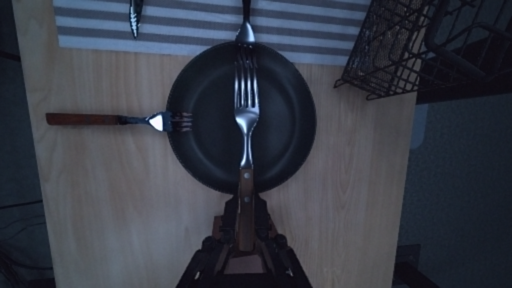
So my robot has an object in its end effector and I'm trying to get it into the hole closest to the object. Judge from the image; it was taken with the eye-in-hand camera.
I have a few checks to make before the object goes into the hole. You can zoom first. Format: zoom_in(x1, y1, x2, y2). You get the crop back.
zoom_in(190, 180, 290, 280)
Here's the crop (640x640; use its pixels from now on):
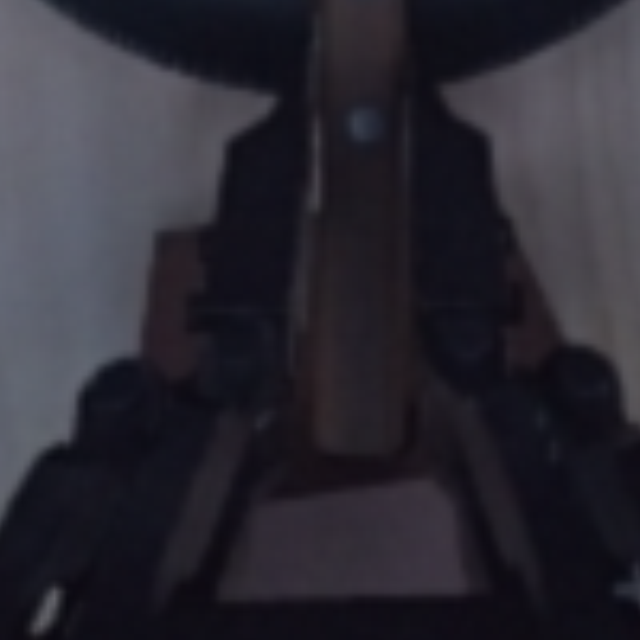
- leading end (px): (360, 435)
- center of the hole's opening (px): (368, 428)
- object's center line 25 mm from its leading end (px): (360, 311)
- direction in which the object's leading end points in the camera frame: [-0.01, 0.99, 0.12]
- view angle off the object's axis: 48.0 degrees
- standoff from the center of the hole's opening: 1.2 mm
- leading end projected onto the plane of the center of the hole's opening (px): (360, 441)
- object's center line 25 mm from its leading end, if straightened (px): (360, 310)

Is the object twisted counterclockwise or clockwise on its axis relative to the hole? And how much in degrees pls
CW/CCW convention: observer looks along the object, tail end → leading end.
12.9 degrees clockwise

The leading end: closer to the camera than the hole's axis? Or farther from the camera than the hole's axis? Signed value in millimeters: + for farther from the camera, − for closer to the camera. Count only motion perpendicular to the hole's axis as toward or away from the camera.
-2.9

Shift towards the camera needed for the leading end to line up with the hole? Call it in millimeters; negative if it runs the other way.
-2.9
